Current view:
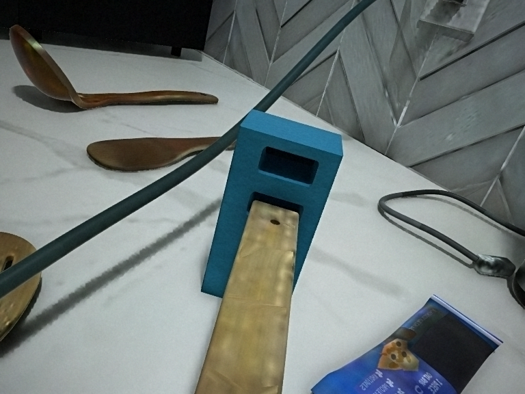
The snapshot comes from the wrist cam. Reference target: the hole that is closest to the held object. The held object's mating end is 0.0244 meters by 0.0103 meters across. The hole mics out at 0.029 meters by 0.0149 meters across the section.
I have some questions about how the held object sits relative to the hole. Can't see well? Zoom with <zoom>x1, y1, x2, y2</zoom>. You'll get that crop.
<zoom>190, 110, 380, 300</zoom>
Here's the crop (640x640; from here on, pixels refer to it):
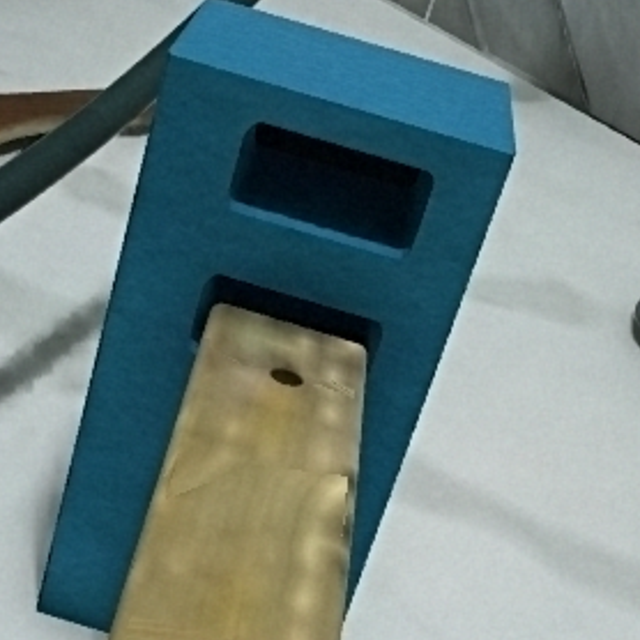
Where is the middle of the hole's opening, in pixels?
(284, 337)
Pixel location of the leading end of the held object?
(283, 347)
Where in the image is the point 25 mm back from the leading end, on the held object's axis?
(265, 427)
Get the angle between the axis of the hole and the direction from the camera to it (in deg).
27
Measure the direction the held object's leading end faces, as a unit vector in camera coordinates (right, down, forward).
[0.12, -0.40, 0.91]
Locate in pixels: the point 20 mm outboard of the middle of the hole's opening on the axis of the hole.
(268, 399)
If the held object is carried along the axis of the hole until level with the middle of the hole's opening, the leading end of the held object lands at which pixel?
(288, 326)
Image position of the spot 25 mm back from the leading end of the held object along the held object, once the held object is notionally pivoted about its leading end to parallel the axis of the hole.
(261, 430)
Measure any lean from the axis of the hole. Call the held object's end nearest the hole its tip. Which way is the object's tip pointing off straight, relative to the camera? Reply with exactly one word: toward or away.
away
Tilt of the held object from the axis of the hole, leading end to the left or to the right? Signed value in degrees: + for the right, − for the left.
-1
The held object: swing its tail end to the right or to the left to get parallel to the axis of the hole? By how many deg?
1 deg left
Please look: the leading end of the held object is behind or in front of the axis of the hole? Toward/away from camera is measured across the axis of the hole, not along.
in front
